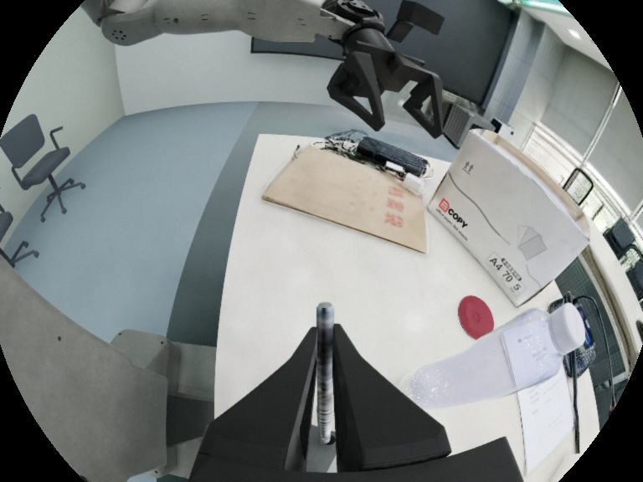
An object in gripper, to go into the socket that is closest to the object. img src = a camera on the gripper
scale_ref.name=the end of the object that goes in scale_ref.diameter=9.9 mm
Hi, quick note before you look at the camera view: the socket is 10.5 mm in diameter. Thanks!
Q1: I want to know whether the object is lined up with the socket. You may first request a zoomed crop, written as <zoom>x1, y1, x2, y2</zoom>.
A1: <zoom>280, 382, 380, 482</zoom>
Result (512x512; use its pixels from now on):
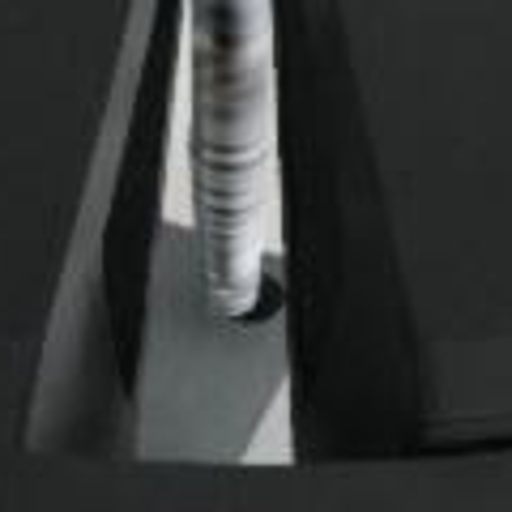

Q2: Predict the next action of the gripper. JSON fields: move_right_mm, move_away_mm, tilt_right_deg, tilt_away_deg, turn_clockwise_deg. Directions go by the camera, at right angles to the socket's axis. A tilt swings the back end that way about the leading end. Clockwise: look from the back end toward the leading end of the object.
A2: {"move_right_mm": 3.6, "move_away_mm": 5.2, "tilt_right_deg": -2, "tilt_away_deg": 2, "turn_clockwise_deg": 0}

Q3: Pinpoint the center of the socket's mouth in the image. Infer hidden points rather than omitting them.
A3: x=251, y=297

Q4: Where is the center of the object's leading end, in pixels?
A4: x=228, y=298

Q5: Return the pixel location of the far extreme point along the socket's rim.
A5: x=250, y=271

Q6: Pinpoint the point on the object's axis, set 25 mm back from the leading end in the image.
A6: x=229, y=222

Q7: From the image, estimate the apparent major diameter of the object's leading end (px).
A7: 56

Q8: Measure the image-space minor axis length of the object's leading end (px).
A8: 43

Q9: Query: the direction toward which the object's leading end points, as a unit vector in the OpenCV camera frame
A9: [0.00, 0.97, 0.23]

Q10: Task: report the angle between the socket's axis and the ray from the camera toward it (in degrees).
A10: 30.0

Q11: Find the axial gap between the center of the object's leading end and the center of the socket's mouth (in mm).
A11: 9

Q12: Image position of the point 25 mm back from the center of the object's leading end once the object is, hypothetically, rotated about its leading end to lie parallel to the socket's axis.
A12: x=223, y=216

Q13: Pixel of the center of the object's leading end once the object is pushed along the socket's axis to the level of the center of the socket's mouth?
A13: x=229, y=323

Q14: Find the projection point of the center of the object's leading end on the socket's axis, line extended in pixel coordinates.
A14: x=250, y=271
